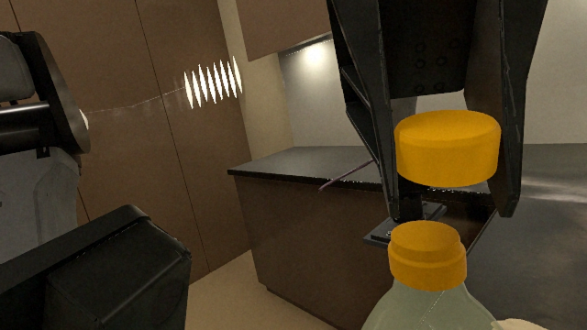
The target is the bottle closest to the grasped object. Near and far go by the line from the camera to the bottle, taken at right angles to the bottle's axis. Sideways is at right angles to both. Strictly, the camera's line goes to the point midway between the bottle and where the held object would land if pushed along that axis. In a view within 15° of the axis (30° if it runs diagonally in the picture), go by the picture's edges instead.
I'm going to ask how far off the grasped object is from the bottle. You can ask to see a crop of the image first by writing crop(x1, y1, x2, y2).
crop(327, 50, 587, 310)
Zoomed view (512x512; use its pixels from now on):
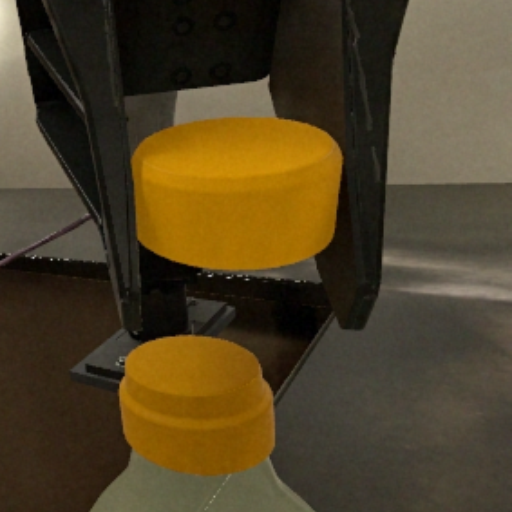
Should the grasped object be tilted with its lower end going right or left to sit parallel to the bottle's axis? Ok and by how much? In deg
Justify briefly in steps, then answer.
Lower end at [227, 225]
10 mm back along its center line: [228, 175]
If it were straight, that would be at [223, 172]
The difference has a component of 4.3 px right
At about 6.24 px/mm, that's 4.3 / 6.24 = 0.7 mm
Its top leans asin(0.7 / 10) = 4° that way, so its lower end points left
Answer: Right, 4°
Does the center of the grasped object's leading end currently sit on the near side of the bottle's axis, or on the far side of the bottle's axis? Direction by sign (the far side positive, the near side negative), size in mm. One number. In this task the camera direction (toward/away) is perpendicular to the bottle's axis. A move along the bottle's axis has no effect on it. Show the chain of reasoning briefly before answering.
Lower end at [227, 225], bottle at [189, 362]
Gap along the axis ≈ 33.1 mm
Pushed straight on, it lands at [238, 386]
Its miss has a component of 22.7 px to the near side
Scale that way ≈ 2.4 px/mm
Offset = 22.7 / 2.4 = 9.5 mm
Answer: -9.5
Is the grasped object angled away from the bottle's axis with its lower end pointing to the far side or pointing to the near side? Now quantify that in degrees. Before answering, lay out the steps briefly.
If it were straight, the grasped object would be seen about 74° from end-on
It's seen about 63° from end-on
Its top leans 74 - 63 = 11° to the near side, so its lower end points to the far side
Answer: Far side, 11°
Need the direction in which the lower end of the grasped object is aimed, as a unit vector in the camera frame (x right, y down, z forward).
[0.19, 0.89, 0.41]
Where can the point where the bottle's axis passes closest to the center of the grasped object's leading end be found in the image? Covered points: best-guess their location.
[176, 216]
